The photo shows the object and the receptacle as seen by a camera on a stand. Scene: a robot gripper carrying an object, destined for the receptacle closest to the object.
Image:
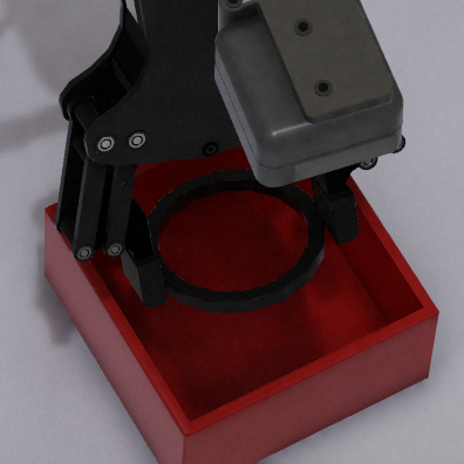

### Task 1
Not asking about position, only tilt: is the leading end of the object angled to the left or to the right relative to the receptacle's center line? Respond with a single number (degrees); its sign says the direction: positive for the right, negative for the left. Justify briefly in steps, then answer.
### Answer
Leading end at (234, 246)
10 mm back along its center line: (232, 224)
If it were straight, that would be at (235, 231)
The difference has a component of 4.0 px to the left
At about 3.24 px/mm, that's 4.0 / 3.24 = 1.2 mm
Its tail end leans asin(1.2 / 10) = 7° that way, so its leading end points to the right
=> 7
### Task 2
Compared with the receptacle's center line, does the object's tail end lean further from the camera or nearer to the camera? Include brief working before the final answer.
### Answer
If it were straight, the object would be seen about 28° from end-on
It's seen about 43° from end-on
Its tail end leans 43 - 28 = 15° further from the camera, so its leading end points nearer to the camera
=> further
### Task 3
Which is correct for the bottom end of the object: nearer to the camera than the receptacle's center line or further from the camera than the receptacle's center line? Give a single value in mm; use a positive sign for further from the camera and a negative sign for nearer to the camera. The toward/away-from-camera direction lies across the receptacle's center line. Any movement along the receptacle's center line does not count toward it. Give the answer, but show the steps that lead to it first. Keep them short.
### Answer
Leading end at (234, 246), receptacle at (241, 259)
Gap along the axis ≈ 19.7 mm
Pushed straight in, it lands at (231, 275)
Its miss has a component of 17.4 px nearer to the camera
Scale that way ≈ 2.81 px/mm
Offset = 17.4 / 2.81 = 6.2 mm
=> -6.2
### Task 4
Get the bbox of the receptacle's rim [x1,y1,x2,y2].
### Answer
[59, 101, 425, 423]
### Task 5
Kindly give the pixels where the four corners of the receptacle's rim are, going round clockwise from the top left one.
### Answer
(59, 210), (291, 101), (425, 307), (189, 423)
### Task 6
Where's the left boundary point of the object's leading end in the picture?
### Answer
(142, 246)
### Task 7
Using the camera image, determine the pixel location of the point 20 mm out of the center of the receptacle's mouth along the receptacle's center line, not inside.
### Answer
(243, 229)
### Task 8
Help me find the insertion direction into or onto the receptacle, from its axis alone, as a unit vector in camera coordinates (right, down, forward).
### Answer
[-0.01, 0.49, 0.87]
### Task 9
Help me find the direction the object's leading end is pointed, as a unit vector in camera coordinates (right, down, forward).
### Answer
[0.09, 0.70, 0.71]
